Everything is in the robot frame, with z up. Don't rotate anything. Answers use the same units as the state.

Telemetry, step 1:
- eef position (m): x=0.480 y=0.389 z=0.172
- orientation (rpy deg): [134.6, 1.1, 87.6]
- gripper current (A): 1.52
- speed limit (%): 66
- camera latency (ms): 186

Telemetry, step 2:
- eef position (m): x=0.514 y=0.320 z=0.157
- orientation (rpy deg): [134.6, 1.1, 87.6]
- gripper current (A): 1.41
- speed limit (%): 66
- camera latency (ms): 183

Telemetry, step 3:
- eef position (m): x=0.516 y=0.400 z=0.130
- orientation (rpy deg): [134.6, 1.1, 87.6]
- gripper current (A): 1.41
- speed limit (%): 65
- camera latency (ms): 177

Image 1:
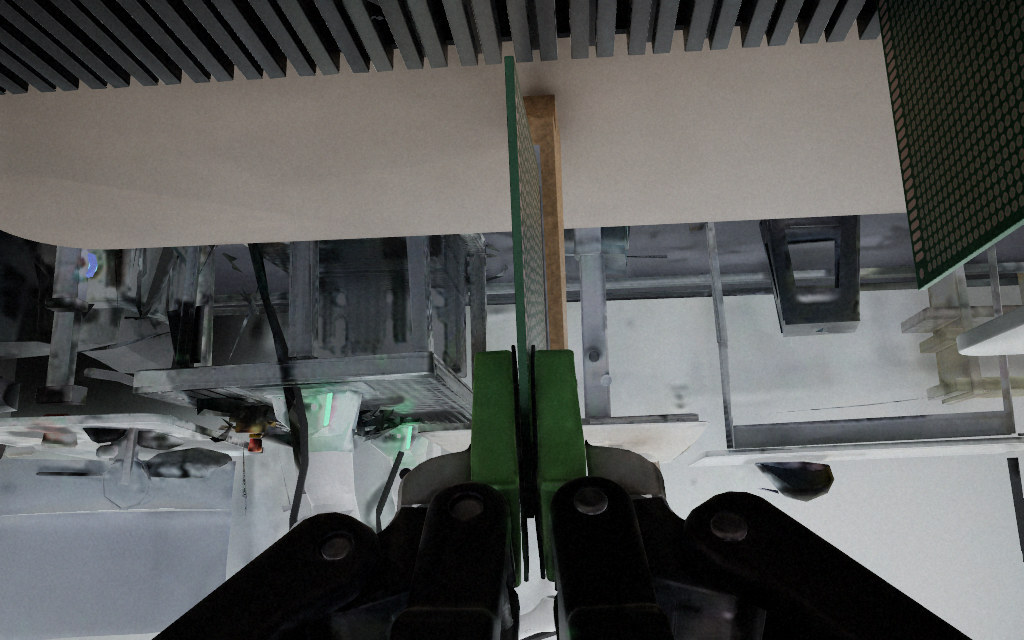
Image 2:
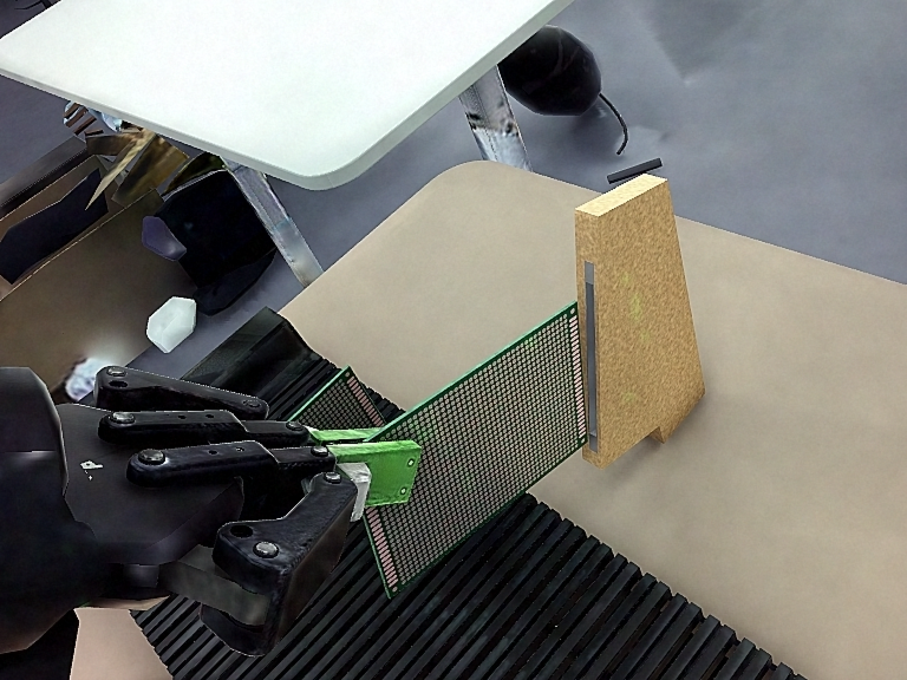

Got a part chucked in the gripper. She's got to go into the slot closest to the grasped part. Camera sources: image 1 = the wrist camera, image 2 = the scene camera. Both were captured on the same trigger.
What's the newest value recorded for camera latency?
177 ms
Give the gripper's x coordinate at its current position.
0.516
